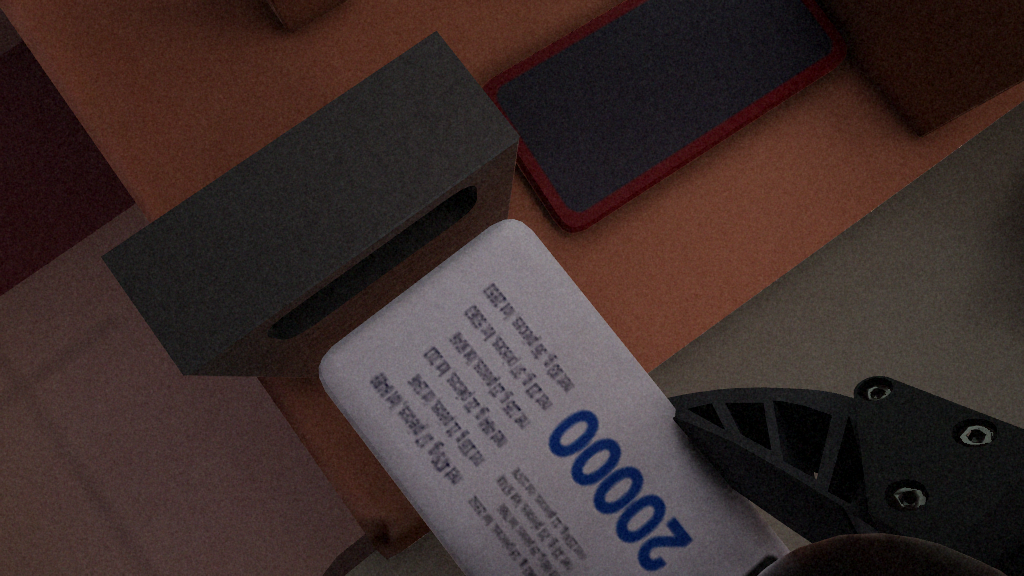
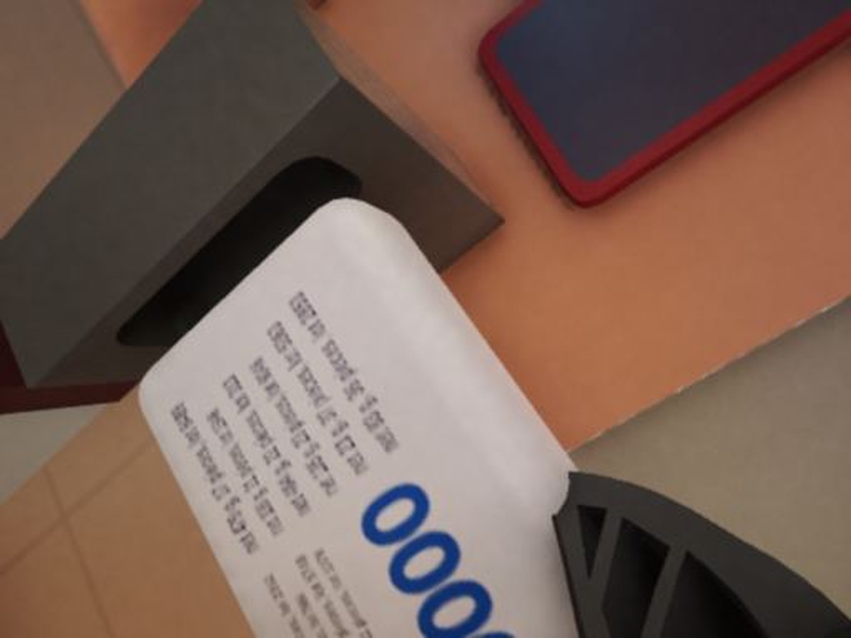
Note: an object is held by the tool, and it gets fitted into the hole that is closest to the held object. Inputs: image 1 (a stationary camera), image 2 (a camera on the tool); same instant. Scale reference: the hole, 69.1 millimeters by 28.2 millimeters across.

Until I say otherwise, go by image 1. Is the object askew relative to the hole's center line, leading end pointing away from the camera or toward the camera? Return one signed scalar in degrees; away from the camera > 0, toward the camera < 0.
-1

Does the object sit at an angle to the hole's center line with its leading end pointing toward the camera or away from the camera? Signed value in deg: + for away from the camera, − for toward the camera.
-1

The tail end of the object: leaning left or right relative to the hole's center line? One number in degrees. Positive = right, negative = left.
1

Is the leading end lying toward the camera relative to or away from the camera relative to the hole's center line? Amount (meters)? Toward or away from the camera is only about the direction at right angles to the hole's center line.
0.0067 m toward

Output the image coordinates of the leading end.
(414, 287)

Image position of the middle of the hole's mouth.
(378, 264)

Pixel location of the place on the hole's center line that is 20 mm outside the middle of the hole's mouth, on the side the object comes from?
(420, 320)

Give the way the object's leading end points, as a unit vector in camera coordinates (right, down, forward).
[-0.62, -0.78, 0.06]

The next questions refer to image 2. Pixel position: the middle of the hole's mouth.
(240, 264)

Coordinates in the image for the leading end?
(257, 293)

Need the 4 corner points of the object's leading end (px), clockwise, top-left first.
(134, 376), (330, 188), (378, 211), (203, 370)

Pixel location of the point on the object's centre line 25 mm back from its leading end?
(314, 387)

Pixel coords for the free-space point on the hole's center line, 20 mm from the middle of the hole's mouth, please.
(278, 332)

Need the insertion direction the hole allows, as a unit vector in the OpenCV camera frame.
[-0.53, -0.81, 0.26]

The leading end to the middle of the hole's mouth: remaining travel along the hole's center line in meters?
0.0127 m

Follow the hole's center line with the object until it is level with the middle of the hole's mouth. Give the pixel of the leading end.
(232, 248)

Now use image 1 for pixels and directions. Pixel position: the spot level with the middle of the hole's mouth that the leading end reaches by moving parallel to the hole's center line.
(387, 250)
